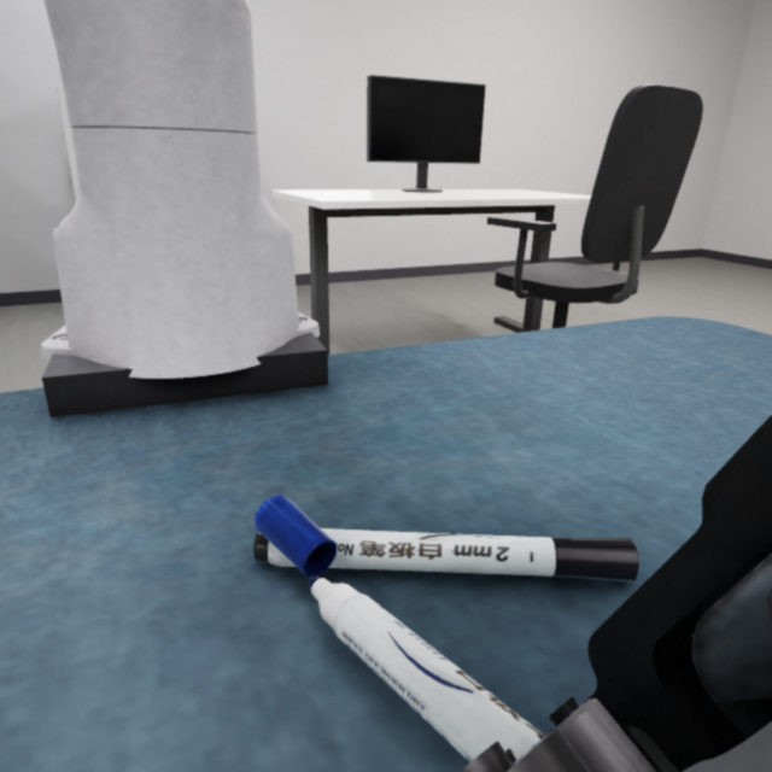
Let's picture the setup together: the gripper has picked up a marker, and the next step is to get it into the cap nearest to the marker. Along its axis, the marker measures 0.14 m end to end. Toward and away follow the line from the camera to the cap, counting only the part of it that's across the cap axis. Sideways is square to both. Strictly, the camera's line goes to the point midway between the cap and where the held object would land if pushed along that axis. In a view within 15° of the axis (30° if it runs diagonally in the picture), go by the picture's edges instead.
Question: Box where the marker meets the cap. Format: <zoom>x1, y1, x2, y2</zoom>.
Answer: <zoom>230, 520, 380, 670</zoom>
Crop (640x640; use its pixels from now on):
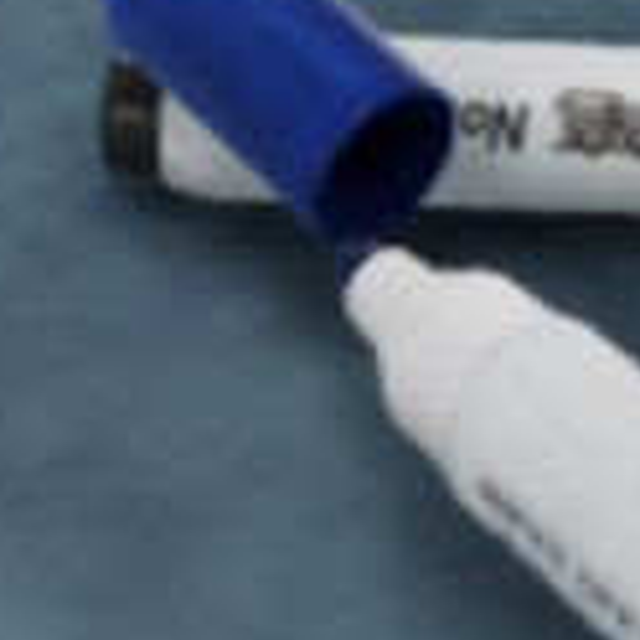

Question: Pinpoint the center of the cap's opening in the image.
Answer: (386, 166)

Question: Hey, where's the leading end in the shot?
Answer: (343, 255)

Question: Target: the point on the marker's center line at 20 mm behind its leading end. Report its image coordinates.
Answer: (480, 373)

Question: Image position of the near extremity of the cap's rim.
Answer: (353, 132)

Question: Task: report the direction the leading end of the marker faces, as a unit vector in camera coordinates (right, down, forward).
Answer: [-0.60, -0.17, 0.78]

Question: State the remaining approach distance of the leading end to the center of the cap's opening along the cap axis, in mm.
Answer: 2.4 mm

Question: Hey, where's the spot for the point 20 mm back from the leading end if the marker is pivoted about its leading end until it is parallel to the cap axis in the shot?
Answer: (502, 414)

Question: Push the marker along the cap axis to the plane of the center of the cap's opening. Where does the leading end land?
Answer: (326, 237)

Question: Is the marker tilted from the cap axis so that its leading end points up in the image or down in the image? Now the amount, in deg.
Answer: down, 3 degrees

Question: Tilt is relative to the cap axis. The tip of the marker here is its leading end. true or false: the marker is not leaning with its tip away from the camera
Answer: false

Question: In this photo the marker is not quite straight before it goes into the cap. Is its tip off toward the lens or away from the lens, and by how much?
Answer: Away from the lens, 15°

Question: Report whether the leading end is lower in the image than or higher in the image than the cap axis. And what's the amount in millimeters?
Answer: lower, 7.2 mm

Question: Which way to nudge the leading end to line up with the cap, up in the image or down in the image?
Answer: up
